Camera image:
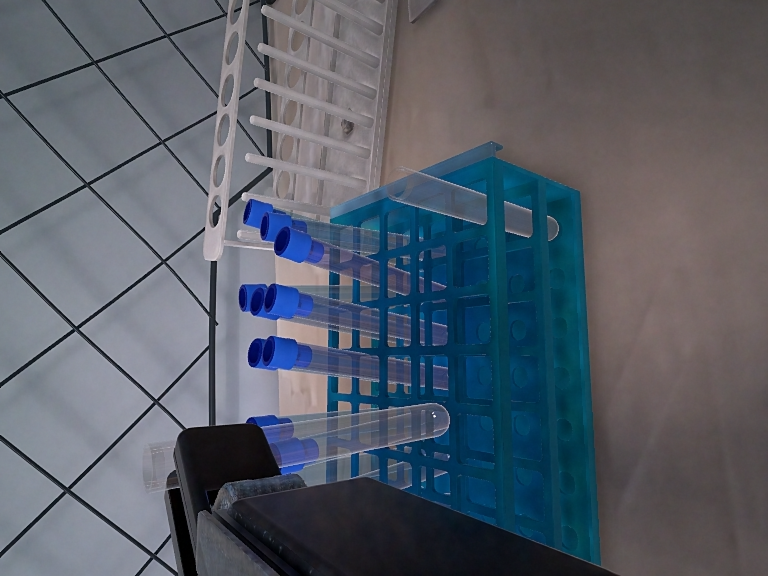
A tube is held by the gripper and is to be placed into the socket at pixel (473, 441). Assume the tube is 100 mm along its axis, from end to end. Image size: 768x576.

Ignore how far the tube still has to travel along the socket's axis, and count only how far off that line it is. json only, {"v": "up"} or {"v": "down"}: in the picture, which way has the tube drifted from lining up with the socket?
{"v": "up"}
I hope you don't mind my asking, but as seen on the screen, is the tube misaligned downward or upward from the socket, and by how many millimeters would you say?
Upward, 9.4 mm
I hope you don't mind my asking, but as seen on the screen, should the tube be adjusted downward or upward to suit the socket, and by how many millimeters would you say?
Downward, 9.4 mm
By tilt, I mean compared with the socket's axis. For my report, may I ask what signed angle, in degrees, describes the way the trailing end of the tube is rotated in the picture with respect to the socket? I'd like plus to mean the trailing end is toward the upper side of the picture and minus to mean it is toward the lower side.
-2.4°
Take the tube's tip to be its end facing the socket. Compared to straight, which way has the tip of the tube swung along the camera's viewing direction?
Toward the camera
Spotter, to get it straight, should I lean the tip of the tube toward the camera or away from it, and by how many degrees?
Away from the camera, 3.1°
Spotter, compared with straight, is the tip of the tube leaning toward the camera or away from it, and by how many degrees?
Toward the camera, 3.1°
